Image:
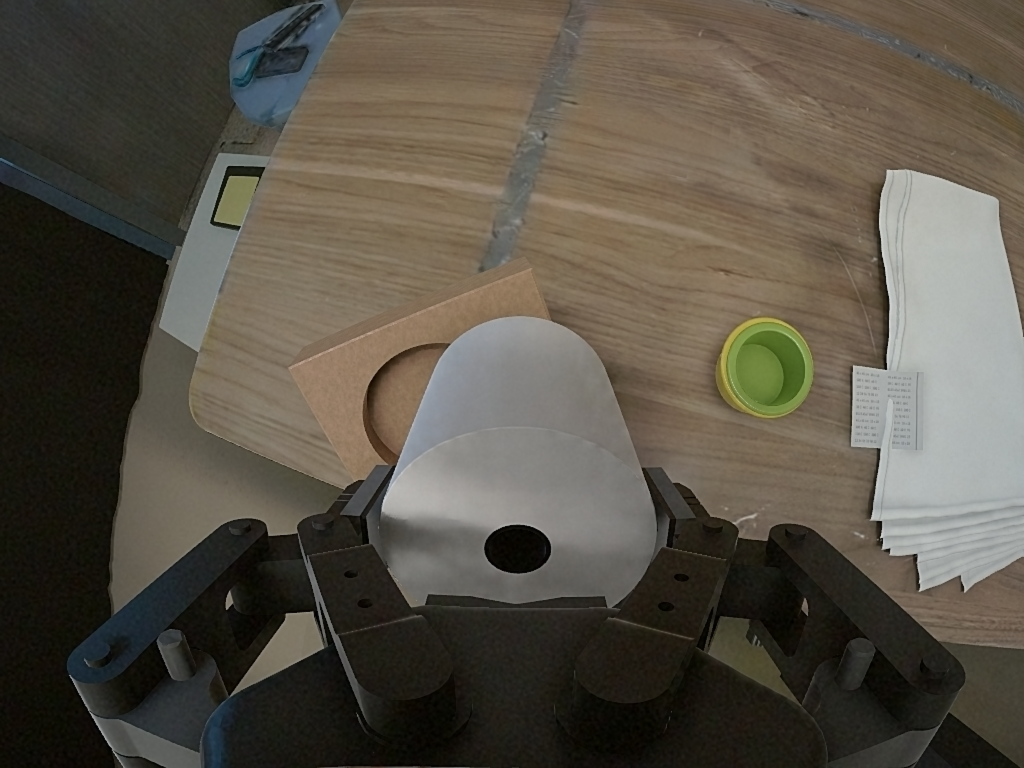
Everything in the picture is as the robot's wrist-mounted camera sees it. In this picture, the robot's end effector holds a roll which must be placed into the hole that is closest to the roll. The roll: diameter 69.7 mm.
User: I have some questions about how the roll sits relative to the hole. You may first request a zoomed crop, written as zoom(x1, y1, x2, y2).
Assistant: zoom(200, 150, 740, 690)
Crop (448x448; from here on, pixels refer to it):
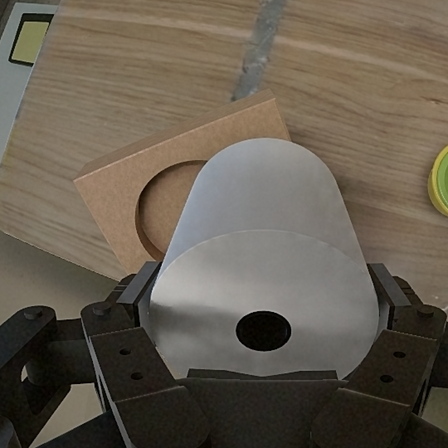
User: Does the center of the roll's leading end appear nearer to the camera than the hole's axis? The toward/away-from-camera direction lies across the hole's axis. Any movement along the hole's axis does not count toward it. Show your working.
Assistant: Leading end at [265, 210], hole at [200, 222]
Gap along the axis ≈ 28.0 mm
Pushed straight in, it lands at [259, 186]
Its miss has a component of 30.9 px nearer to the camera
Scale that way ≈ 1.72 px/mm
Offset = 30.9 / 1.72 = 18.0 mm
Answer: Yes
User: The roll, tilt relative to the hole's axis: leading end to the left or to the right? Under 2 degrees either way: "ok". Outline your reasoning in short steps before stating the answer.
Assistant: Leading end at [265, 210]
50 mm back along its center line: [264, 273]
If it were straight, that would be at [280, 273]
The difference has a component of 16.4 px to the left
At about 2.8 px/mm, that's 16.4 / 2.8 = 5.9 mm
Its tail end leans asin(5.9 / 50) = 7° that way, so its leading end points to the right
Answer: Right
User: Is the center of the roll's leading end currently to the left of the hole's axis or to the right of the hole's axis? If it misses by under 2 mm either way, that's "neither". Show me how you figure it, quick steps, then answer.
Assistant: Leading end at [265, 210], hole at [200, 222]
Gap along the axis ≈ 28.0 mm
Pushed straight in, it lands at [259, 186]
Its miss has a component of 62.0 px to the right
Scale that way ≈ 1.91 px/mm
Offset = 62.0 / 1.91 = 32.5 mm
Answer: Right
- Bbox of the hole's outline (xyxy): [135, 160, 265, 276]
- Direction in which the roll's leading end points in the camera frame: [0.02, -0.41, 0.91]
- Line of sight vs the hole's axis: 28 degrees
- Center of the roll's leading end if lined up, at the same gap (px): [198, 250]
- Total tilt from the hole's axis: 7 degrees
